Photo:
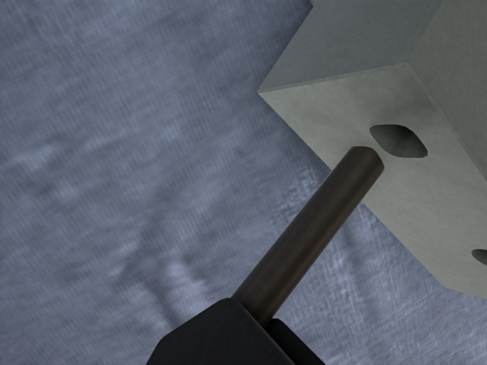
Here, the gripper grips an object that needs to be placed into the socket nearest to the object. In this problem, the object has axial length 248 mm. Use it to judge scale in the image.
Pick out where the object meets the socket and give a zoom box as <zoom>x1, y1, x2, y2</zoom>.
<zoom>260, 90, 470, 300</zoom>
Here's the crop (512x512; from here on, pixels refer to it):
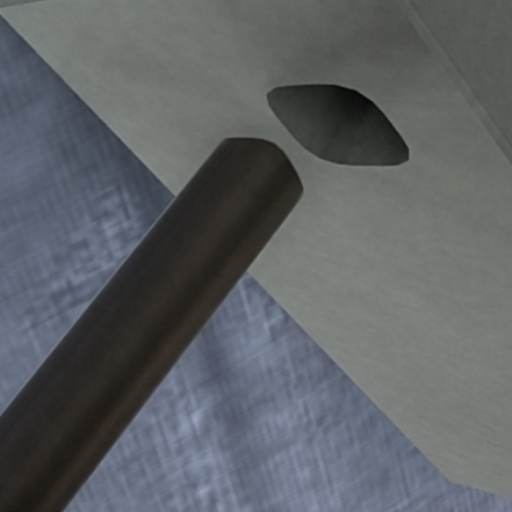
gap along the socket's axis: 5.4 mm

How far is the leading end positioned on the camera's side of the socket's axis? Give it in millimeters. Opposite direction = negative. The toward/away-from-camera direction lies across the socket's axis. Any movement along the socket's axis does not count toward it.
0.3
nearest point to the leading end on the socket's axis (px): [305, 183]

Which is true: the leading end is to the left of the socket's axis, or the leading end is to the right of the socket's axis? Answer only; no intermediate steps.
left
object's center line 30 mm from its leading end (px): [22, 473]
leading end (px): [266, 161]
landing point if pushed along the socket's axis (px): [297, 105]
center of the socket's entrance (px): [336, 126]

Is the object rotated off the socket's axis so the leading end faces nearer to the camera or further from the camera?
further

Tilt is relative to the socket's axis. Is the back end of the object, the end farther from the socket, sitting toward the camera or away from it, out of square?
Toward the camera

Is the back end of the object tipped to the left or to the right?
left

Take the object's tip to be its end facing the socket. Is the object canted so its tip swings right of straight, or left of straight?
Right
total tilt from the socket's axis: 9°
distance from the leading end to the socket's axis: 3.3 mm
